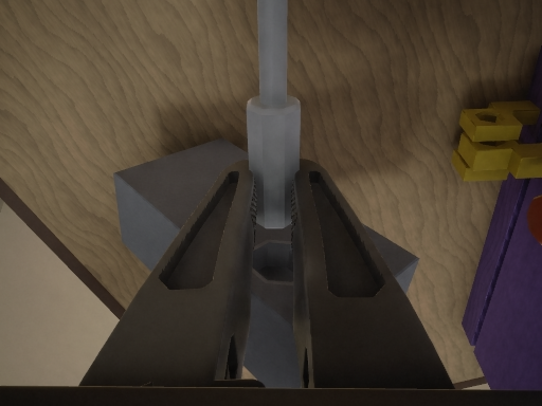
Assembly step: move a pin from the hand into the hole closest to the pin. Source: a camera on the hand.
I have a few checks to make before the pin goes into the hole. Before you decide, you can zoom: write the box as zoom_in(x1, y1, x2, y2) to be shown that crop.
zoom_in(60, 60, 390, 390)
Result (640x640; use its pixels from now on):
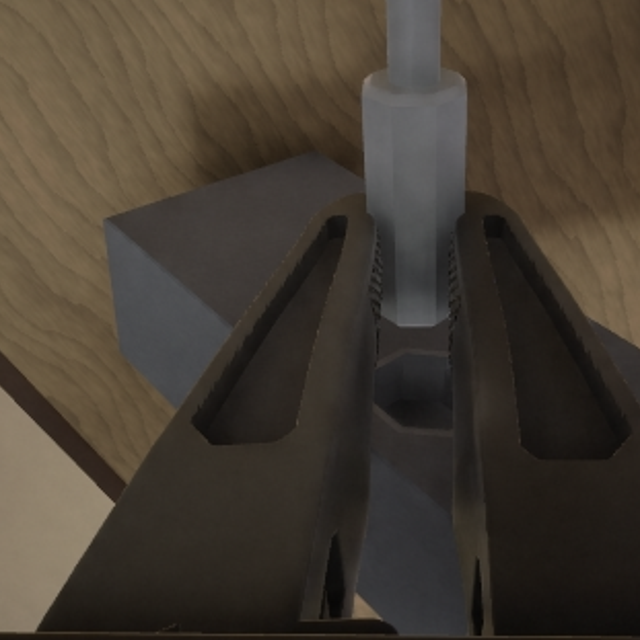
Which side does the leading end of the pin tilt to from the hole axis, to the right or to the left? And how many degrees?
6° right
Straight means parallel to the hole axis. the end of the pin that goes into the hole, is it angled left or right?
right
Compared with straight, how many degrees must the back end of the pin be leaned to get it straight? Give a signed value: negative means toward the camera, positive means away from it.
-2°
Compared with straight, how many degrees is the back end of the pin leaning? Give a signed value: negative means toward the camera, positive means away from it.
+2°
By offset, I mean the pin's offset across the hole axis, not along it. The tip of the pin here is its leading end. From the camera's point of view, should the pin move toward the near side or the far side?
Toward the far side.
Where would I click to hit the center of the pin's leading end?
(417, 304)
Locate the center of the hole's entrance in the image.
(426, 389)
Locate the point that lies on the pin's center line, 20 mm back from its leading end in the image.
(415, 171)
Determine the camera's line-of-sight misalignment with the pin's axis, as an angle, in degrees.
55
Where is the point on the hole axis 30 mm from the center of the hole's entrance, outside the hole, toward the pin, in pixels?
(449, 224)
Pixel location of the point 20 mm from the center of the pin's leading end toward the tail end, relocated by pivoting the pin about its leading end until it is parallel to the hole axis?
(433, 174)
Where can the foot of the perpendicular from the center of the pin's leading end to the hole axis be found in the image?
(441, 284)
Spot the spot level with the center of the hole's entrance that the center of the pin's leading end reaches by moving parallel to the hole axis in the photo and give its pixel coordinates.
(403, 411)
